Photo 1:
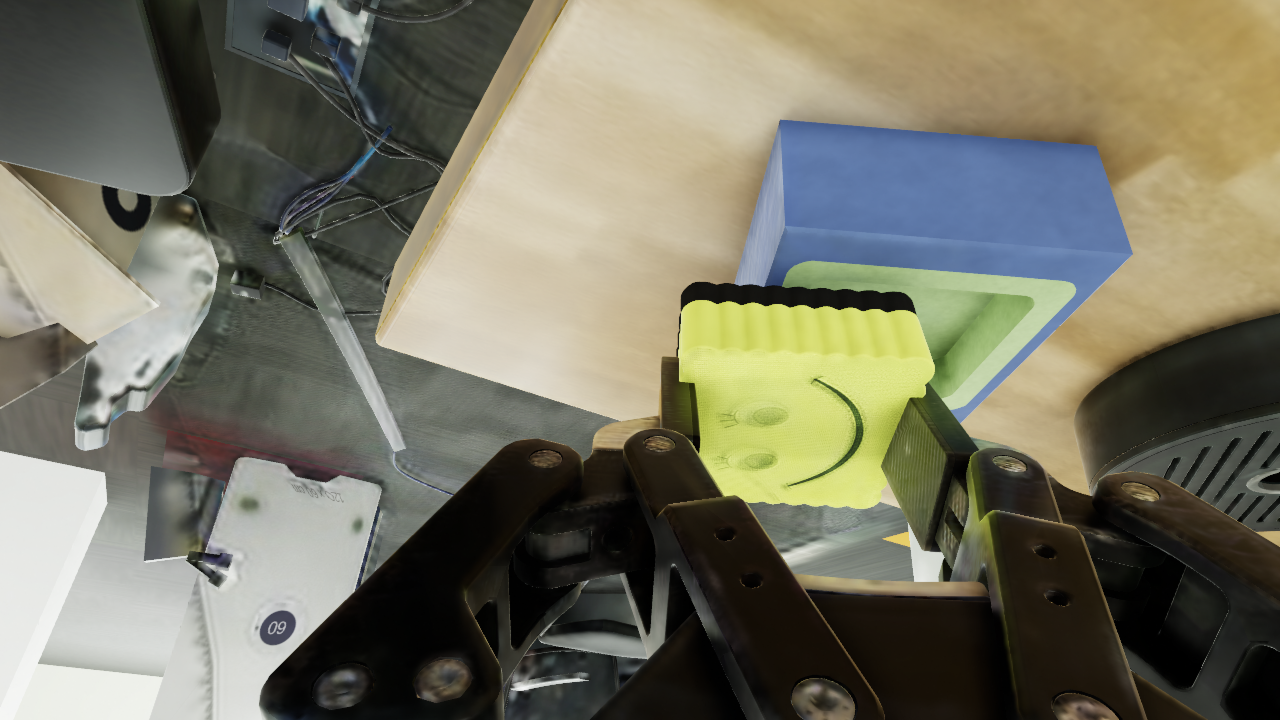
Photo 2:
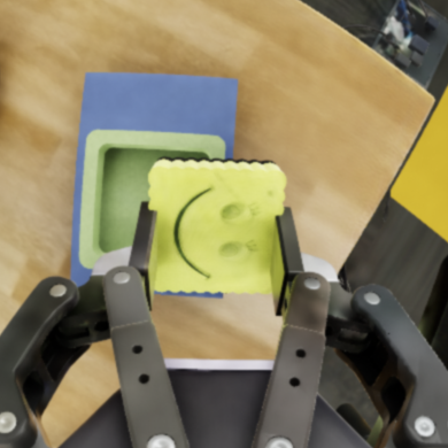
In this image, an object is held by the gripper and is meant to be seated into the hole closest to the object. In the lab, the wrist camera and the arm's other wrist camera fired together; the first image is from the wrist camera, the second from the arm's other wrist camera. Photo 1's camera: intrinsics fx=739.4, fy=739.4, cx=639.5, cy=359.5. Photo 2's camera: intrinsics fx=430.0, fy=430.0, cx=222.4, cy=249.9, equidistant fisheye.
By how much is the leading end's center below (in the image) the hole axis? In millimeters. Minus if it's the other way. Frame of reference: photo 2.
6.6
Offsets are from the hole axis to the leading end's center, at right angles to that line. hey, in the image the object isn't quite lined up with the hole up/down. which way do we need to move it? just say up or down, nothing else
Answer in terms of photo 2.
up
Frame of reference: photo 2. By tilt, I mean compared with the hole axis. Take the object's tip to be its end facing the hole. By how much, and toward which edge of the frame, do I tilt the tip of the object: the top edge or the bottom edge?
17° toward the bottom edge
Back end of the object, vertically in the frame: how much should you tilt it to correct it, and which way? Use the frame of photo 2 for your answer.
17°, up
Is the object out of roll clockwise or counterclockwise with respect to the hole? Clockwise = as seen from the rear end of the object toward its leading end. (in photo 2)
counterclockwise
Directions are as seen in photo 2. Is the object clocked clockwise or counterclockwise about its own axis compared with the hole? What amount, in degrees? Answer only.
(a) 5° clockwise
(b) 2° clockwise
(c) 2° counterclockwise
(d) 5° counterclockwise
c
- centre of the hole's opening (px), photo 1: (888,346)
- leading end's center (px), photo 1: (780,368)
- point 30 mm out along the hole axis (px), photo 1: (902,457)
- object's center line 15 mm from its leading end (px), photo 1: (786,415)
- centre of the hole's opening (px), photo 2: (150,202)
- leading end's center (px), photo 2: (214,216)
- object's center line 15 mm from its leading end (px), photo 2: (215,228)
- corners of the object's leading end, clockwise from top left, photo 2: (154,156), (278,160), (269,272), (155,270)
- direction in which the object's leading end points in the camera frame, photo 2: [-0.03, -0.37, 0.93]
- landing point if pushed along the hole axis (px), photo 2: (213,216)
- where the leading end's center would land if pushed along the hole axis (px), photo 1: (779,327)
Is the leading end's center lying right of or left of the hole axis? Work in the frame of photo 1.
left
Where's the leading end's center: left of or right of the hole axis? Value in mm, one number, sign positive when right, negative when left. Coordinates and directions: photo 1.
-26.0
